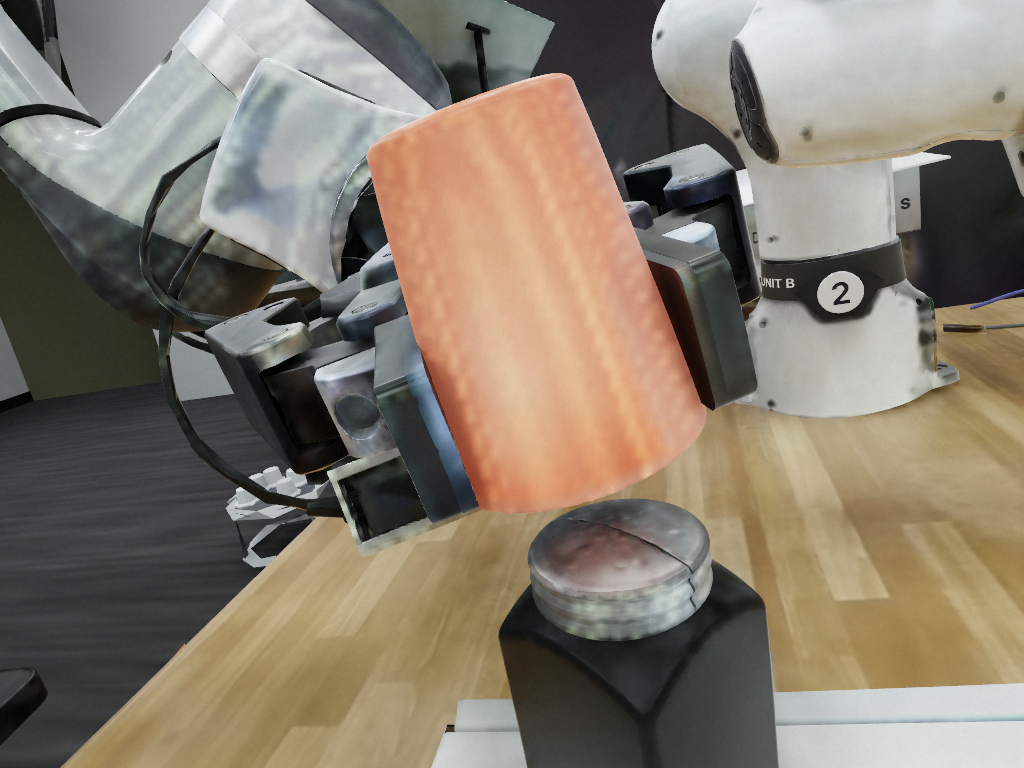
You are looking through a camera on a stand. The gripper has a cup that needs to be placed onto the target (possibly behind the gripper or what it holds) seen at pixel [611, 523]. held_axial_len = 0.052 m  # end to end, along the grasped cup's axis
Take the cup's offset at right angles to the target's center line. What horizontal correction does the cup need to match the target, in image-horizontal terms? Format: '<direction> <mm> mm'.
right 3.2 mm

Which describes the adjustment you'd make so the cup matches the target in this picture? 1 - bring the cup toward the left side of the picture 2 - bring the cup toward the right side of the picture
2

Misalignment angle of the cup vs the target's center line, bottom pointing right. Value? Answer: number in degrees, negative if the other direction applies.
8

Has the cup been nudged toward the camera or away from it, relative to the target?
Toward it

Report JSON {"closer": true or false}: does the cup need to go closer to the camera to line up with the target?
{"closer": false}

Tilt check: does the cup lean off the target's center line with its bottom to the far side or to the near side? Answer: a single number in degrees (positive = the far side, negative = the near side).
2

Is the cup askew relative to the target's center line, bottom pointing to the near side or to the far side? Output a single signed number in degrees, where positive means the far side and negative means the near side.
2
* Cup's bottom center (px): (578, 444)
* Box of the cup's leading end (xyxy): [457, 390, 707, 514]
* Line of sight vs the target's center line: 63°
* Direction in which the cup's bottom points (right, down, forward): [0.32, 0.91, 0.27]
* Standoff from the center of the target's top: 16.9 mm
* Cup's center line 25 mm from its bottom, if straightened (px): (550, 289)
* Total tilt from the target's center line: 8°
